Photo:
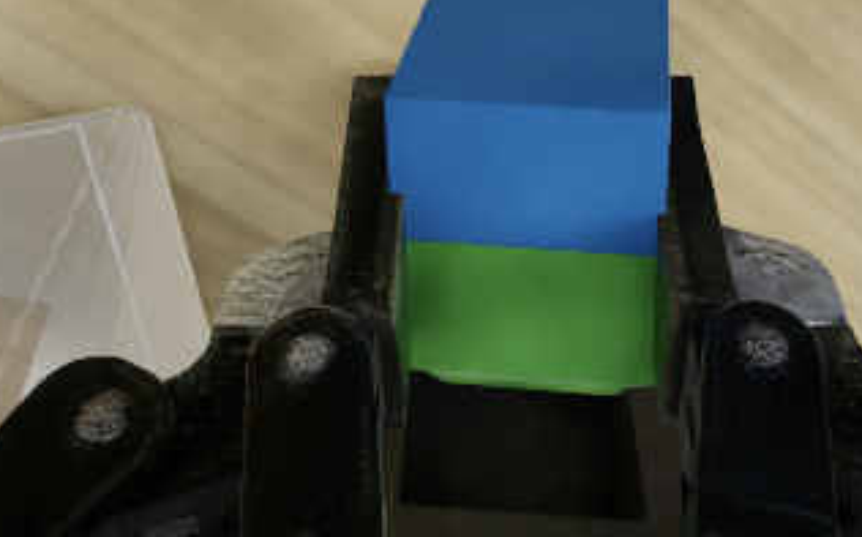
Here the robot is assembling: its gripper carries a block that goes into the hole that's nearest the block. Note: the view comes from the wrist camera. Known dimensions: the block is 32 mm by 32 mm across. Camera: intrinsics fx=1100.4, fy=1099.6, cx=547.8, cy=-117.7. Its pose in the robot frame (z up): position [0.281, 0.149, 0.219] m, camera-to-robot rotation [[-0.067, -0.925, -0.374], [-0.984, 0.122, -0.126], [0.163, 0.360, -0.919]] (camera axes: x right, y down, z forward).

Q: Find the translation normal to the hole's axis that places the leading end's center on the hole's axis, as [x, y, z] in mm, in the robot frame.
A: [0.0, -0.2, -0.4]

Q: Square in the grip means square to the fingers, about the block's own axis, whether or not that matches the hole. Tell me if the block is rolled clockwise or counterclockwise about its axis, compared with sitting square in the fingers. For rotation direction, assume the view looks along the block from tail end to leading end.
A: clockwise

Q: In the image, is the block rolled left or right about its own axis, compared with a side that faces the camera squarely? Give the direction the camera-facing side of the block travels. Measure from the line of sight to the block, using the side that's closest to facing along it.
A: left

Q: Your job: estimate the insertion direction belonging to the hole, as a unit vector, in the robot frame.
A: [-0.98, 0.22, 0.00]

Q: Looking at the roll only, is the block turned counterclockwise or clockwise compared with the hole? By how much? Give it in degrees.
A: clockwise, 7.9°

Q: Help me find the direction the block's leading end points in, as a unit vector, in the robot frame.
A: [-1.00, 0.08, 0.01]

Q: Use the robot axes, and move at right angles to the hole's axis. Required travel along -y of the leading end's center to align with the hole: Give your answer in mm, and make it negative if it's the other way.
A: 0.2

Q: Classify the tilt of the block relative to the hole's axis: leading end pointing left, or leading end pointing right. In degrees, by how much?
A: right, 8.0°

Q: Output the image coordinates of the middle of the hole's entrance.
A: (521, 412)

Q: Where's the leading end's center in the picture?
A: (538, 315)

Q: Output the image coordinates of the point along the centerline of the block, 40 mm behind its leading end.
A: (539, 60)

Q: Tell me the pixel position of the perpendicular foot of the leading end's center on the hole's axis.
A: (539, 313)

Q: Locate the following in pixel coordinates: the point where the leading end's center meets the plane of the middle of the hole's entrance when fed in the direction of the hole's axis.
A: (520, 414)

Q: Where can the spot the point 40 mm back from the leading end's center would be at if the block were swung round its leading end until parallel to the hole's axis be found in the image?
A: (585, 61)
